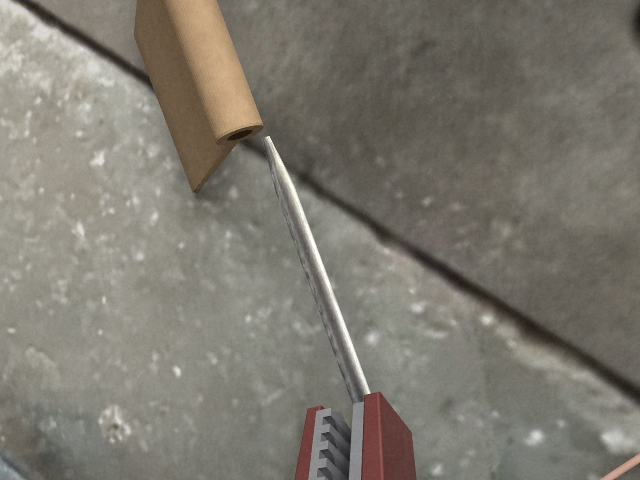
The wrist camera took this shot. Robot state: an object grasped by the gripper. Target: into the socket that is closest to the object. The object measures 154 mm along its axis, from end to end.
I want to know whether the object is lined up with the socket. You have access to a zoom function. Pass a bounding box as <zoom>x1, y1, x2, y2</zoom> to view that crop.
<zoom>200, 120, 330, 250</zoom>
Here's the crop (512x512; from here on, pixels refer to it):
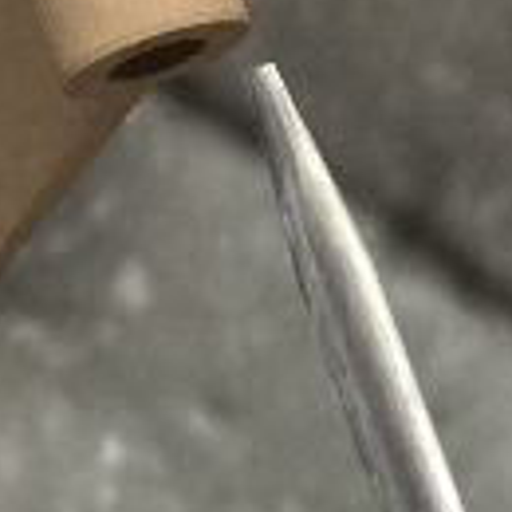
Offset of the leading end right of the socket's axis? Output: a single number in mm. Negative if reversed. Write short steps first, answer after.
Leading end at [259, 70], socket at [157, 60]
Gap along the axis ≈ 0.9 mm
Pushed straight in, it lands at [254, 57]
Its miss has a component of 92.6 px right
Scale that way ≈ 16.32 px/mm
Offset = 92.6 / 16.32 = 5.7 mm
Answer: 5.7
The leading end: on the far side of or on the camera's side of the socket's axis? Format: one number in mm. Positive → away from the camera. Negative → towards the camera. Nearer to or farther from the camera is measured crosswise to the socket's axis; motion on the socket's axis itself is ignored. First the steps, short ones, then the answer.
Leading end at [259, 70], socket at [157, 60]
Gap along the axis ≈ 0.9 mm
Pushed straight in, it lands at [254, 57]
Its miss has a component of 30.3 px away from the camera
Scale that way ≈ 3.64 px/mm
Offset = 30.3 / 3.64 = 8.3 mm
Answer: 8.3
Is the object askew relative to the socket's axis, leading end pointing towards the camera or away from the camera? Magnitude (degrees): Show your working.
If it were straight, the object would be seen about 78° from end-on
It's seen about 78° from end-on
Its back end leans 78 - 78 = 0°
Answer: 0°
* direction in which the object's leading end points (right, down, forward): [-0.35, -0.94, 0.00]
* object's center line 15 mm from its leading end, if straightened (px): [342, 291]
